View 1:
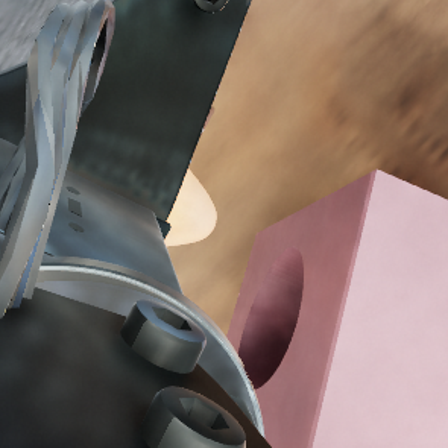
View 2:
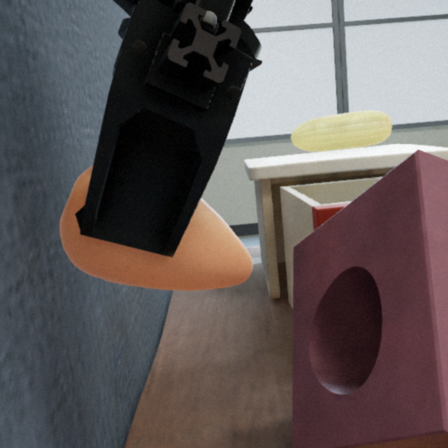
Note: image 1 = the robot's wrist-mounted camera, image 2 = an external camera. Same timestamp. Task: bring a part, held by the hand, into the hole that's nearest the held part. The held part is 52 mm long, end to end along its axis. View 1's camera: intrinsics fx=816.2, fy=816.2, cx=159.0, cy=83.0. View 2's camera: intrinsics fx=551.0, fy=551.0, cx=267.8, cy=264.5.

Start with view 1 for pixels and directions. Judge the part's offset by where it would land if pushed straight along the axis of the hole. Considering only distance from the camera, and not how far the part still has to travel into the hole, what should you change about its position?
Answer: Move it farther from the camera

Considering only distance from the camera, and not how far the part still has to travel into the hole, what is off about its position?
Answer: It is too close to the camera

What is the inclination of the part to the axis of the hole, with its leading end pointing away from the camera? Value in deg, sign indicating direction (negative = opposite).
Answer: 9
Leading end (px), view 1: [213, 225]
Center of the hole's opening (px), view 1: [270, 318]
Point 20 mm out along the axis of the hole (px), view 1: [193, 287]
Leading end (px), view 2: [250, 272]
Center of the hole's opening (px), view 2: [343, 330]
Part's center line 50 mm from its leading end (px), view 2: [77, 203]
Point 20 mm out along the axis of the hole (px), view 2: [279, 318]
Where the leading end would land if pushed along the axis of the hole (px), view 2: [321, 288]
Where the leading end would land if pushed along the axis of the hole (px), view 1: [309, 266]
